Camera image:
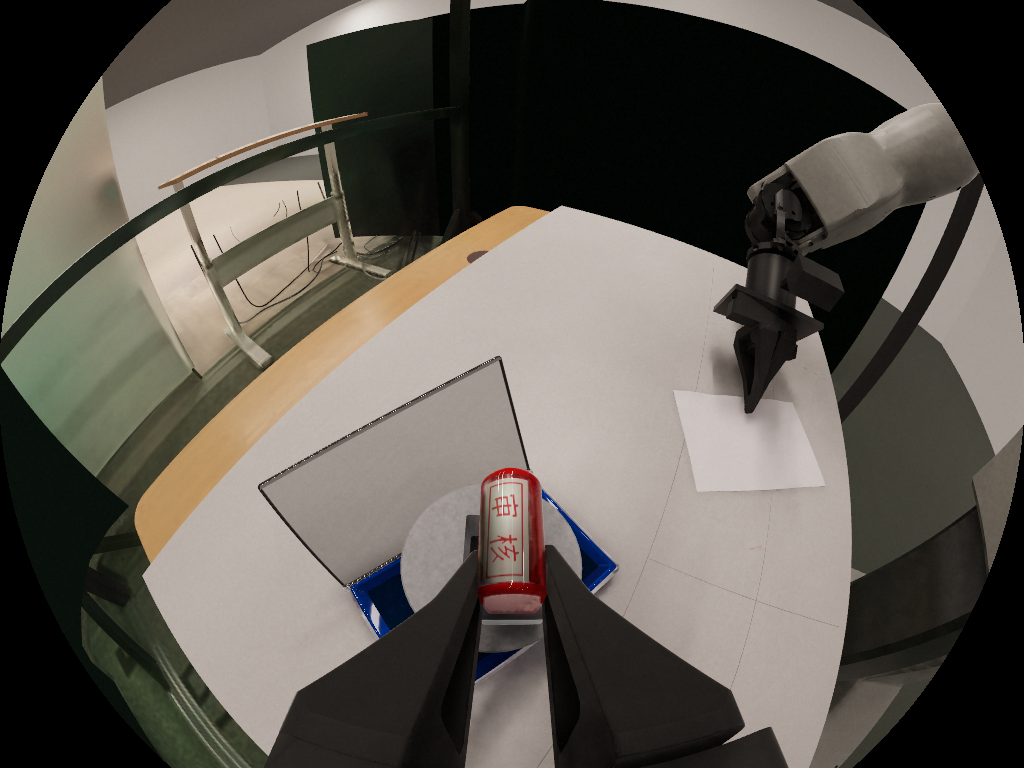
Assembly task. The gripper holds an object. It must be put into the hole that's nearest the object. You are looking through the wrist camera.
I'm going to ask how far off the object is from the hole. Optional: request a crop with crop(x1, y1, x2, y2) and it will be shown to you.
crop(410, 470, 640, 700)
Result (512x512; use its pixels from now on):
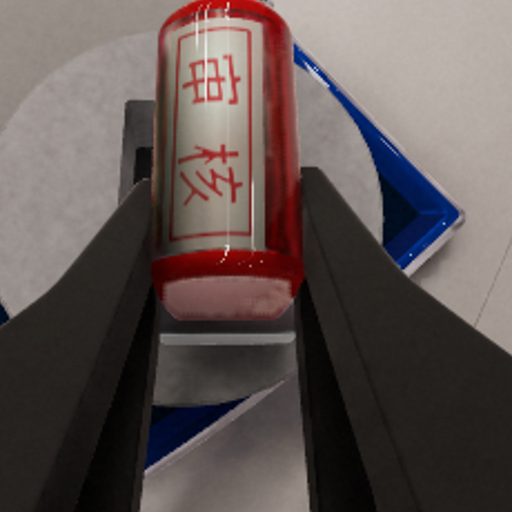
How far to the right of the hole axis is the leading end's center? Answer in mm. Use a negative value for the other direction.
9
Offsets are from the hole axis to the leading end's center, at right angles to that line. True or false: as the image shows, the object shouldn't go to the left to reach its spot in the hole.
False
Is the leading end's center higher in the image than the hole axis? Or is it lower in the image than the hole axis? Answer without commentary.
Lower
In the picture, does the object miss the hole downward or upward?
It misses downward in the picture.
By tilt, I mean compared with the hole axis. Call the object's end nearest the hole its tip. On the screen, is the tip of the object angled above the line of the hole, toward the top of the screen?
No
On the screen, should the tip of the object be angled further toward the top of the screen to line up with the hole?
Yes
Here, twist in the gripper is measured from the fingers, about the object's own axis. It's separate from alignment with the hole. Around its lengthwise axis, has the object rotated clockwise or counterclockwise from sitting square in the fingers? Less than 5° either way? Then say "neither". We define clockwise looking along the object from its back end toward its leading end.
neither
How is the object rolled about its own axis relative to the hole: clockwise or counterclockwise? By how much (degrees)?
Counterclockwise, 1°
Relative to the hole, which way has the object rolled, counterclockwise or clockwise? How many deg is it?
Counterclockwise, 1°
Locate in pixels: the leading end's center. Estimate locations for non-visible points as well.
[225, 227]
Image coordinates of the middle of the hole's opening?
[180, 206]
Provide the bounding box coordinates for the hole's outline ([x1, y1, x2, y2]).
[110, 99, 243, 321]
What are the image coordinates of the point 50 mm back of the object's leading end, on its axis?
[226, 132]
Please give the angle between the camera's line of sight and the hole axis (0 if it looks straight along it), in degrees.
14°
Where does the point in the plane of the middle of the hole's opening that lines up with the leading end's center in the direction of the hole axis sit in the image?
[223, 236]
